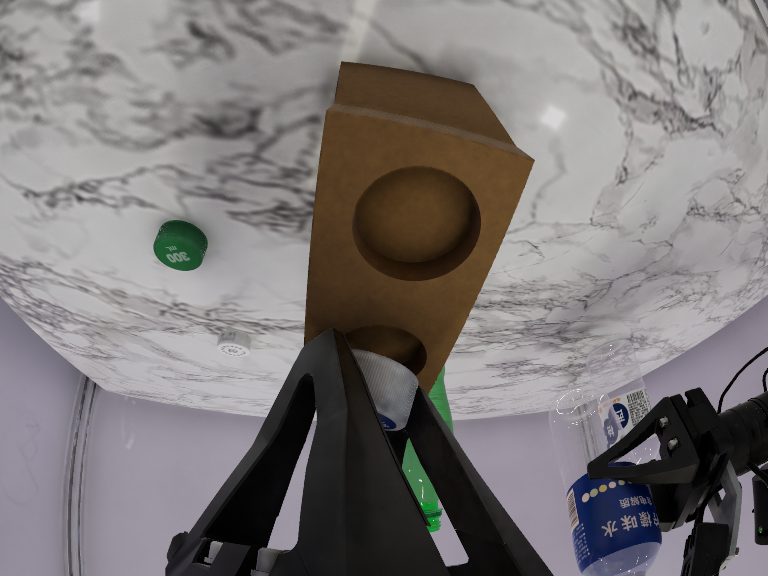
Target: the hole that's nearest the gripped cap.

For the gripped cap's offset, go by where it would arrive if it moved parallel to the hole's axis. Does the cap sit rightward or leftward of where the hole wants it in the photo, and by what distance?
Leftward, 2.0 mm
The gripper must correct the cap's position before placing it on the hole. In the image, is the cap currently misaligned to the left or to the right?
To the left
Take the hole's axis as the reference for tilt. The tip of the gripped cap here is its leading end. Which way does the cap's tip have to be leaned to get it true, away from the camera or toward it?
Away
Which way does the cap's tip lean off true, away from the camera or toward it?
Toward
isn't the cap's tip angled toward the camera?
yes
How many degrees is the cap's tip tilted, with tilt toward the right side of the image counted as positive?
15°
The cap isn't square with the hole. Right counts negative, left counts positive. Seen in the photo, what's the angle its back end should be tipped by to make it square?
-15°
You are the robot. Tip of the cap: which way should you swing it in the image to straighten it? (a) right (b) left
b
